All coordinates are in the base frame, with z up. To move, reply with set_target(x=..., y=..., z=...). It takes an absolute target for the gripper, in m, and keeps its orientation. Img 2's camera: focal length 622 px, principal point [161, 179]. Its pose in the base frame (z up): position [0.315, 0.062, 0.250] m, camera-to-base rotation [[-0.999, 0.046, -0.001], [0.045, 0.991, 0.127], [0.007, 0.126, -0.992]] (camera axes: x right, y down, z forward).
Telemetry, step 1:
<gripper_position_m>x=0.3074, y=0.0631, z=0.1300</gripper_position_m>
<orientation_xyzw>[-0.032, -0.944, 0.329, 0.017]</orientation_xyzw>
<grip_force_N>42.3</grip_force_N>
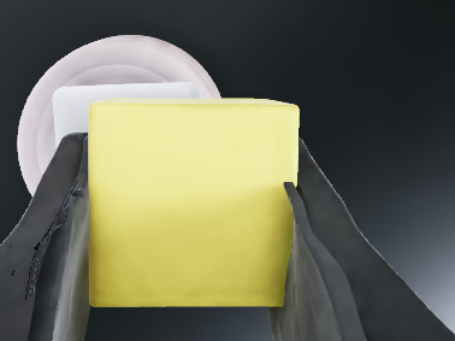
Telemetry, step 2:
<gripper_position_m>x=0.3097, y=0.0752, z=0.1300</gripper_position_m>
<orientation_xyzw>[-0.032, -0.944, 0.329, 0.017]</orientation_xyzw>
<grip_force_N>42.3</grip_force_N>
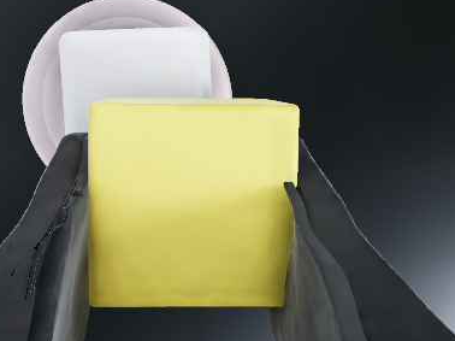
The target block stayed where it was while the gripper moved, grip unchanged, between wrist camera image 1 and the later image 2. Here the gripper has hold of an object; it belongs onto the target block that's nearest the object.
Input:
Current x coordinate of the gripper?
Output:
0.3097 m

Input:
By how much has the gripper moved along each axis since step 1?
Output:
x=0.0023, y=0.0121, z=0.0000
